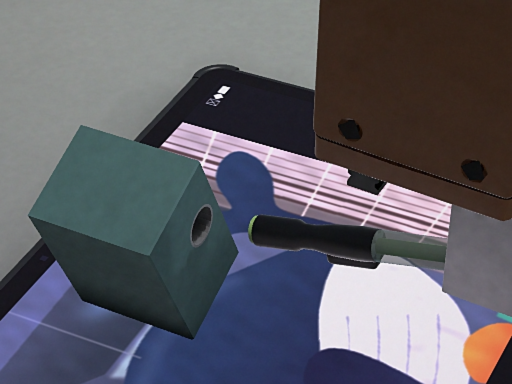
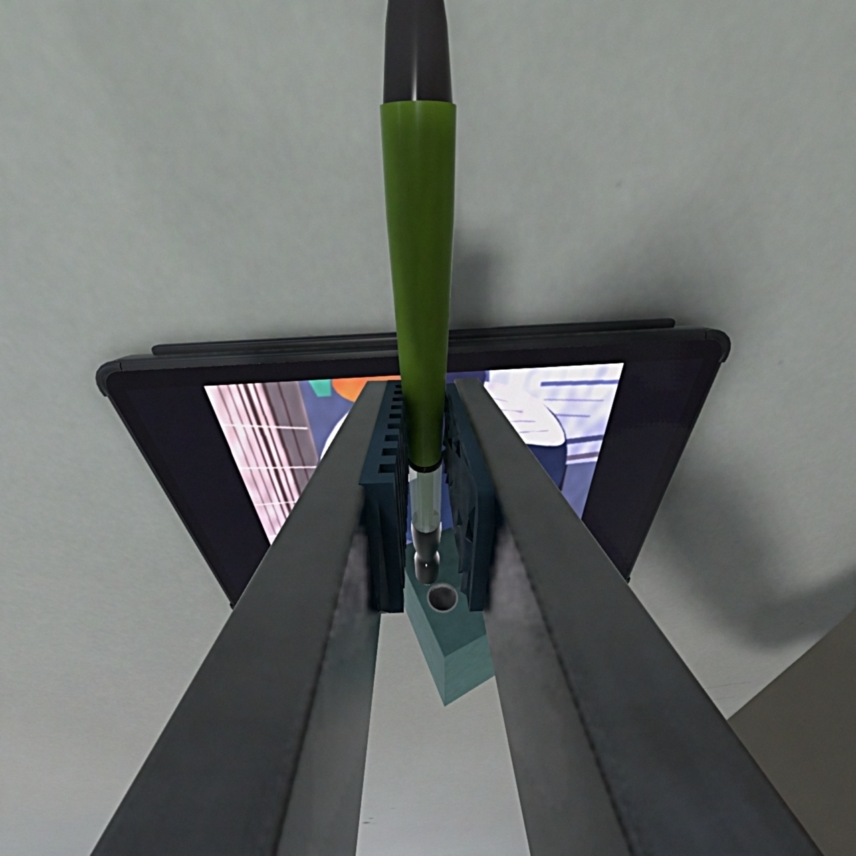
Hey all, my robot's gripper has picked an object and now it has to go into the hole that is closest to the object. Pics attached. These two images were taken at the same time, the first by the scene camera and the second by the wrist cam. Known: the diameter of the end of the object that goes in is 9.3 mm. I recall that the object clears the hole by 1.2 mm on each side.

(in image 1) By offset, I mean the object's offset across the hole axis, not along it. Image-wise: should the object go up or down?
Down
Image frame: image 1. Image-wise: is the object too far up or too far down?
Too far up
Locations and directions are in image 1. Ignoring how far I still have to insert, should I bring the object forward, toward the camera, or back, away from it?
I should bring it forward.
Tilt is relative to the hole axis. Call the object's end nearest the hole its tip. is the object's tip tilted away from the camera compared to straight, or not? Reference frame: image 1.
yes
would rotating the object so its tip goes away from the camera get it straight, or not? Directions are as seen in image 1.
no
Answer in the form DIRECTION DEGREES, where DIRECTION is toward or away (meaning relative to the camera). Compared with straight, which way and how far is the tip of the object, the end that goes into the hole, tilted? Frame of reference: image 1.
away 9
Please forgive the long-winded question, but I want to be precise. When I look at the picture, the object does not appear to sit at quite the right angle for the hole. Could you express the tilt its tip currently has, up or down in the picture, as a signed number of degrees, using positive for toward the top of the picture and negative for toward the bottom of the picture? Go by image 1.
-9°
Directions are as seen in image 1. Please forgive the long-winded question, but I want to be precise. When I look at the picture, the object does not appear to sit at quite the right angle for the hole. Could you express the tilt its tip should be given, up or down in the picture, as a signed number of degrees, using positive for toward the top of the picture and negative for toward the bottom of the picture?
+9°
